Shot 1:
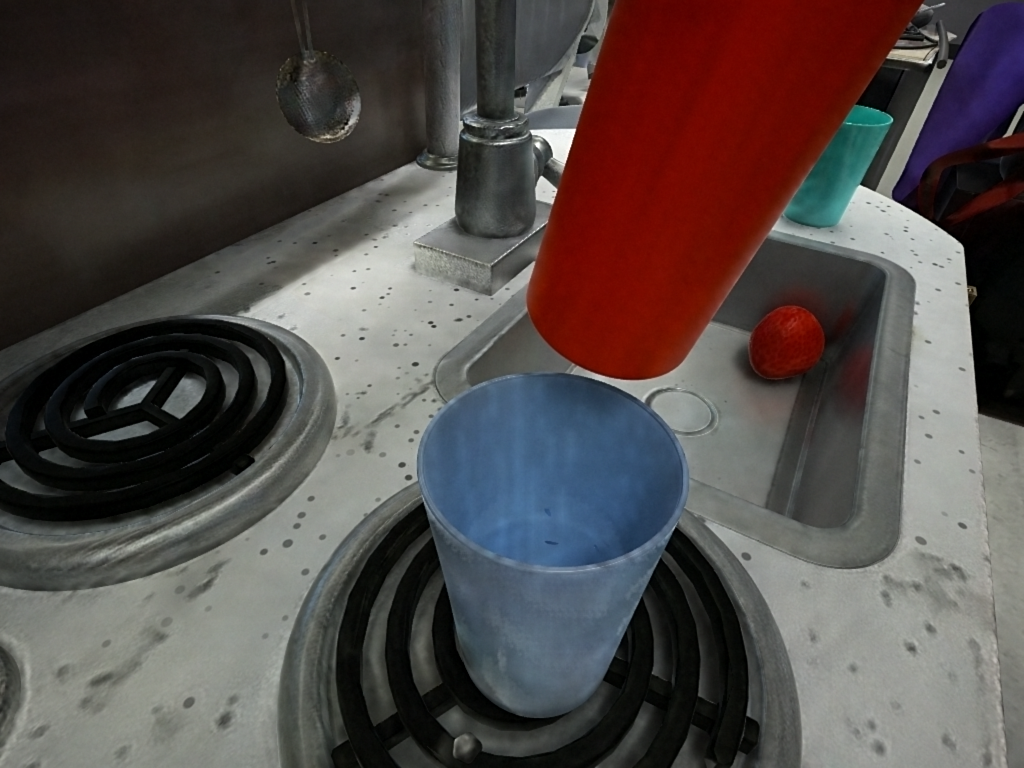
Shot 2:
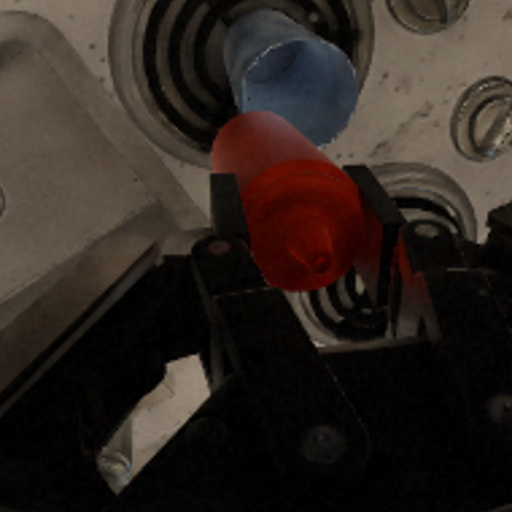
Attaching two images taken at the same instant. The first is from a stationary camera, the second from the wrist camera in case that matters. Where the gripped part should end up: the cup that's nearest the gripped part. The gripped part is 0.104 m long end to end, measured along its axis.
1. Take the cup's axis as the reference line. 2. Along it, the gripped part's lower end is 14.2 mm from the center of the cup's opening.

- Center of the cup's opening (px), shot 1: [551, 454]
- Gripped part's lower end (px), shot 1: [606, 319]
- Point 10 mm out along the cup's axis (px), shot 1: [556, 413]
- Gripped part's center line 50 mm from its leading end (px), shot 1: [737, 42]
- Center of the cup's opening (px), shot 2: [300, 98]
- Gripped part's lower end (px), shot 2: [256, 155]
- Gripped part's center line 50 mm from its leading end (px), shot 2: [279, 192]
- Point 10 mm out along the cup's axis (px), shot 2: [308, 108]
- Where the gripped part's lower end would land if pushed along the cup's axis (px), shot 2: [247, 139]
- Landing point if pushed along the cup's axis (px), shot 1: [597, 375]

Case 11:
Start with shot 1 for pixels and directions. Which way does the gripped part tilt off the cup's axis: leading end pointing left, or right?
Left

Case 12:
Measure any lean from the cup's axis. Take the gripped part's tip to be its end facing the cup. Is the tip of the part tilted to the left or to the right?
The tip is tilted to the left.

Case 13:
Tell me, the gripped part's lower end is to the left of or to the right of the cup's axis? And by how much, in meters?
Right, 0.0068 m

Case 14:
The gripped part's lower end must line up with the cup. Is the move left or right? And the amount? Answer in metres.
Left, 0.0068 m

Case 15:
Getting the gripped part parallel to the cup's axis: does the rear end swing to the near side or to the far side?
Far side

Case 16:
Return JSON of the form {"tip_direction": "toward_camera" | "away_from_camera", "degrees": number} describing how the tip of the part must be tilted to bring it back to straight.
{"tip_direction": "toward_camera", "degrees": 7}

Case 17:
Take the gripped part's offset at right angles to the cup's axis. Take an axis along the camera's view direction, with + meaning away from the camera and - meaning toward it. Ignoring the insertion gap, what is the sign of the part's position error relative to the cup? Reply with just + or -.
+

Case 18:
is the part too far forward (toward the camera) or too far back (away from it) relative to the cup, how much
too far back, 24.4 mm

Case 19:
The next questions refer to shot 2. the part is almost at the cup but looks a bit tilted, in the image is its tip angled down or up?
its tip is angled down.
